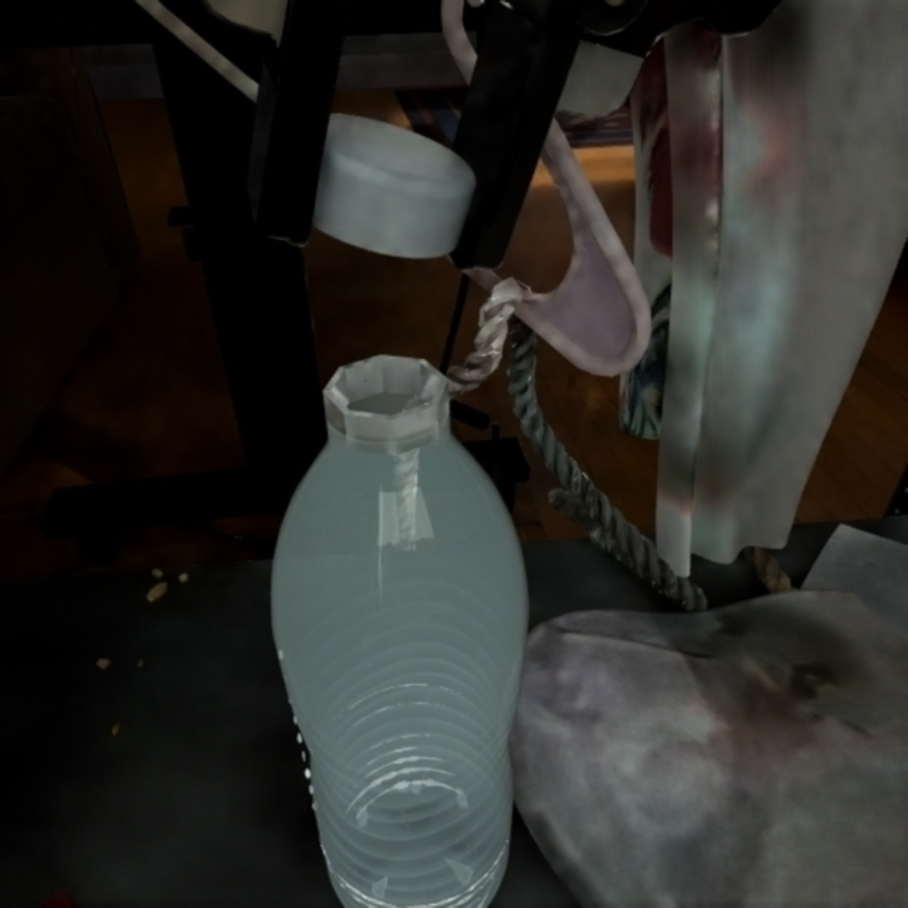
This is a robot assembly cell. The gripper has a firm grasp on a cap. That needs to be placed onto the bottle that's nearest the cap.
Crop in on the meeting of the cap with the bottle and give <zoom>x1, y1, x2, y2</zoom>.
<zoom>130, 90, 570, 530</zoom>
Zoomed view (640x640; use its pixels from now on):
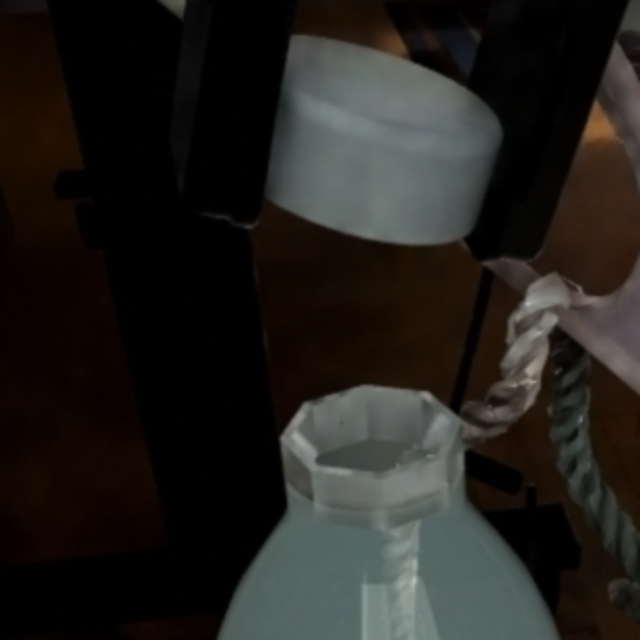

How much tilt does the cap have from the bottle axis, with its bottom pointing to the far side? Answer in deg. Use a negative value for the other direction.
3

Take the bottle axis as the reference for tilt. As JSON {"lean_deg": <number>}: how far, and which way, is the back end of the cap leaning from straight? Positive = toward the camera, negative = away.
{"lean_deg": 3}

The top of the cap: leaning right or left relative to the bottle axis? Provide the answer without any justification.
right
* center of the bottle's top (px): (371, 428)
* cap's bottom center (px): (354, 185)
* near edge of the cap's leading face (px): (357, 238)
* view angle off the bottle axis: 59°
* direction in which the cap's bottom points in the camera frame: [-0.30, 0.76, 0.58]
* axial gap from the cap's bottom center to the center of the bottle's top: 33 mm
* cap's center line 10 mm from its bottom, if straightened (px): (347, 96)
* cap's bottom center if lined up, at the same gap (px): (351, 184)
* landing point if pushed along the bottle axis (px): (374, 429)
